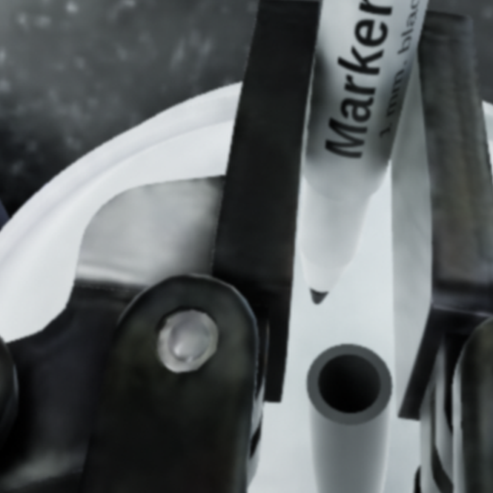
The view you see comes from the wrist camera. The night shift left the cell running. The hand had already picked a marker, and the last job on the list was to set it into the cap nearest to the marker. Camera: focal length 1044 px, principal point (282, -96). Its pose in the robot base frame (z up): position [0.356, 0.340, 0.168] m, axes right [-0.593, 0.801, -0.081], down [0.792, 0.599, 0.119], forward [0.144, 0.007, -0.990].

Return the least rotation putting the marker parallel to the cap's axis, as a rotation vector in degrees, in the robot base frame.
[7, -4, 6]
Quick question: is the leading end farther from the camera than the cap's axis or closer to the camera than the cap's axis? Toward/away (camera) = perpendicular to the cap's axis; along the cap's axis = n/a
Farther
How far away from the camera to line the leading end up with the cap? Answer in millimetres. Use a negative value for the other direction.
-5
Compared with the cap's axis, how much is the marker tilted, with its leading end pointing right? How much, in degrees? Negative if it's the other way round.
-6
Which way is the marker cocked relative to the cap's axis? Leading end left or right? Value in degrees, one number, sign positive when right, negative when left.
-6
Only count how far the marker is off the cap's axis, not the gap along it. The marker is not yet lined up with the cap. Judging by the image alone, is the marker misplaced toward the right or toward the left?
Toward the left
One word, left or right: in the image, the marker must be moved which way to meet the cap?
right
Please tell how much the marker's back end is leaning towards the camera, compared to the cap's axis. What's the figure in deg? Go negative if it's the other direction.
+7
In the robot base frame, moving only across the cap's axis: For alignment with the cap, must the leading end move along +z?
Yes
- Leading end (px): (316, 301)
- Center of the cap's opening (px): (349, 383)
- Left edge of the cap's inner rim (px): (317, 383)
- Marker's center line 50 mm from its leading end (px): (357, 88)
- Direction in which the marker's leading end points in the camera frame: [-0.07, 0.74, 0.67]
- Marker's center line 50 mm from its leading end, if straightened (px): (309, 45)
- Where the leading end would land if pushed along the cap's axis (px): (318, 353)
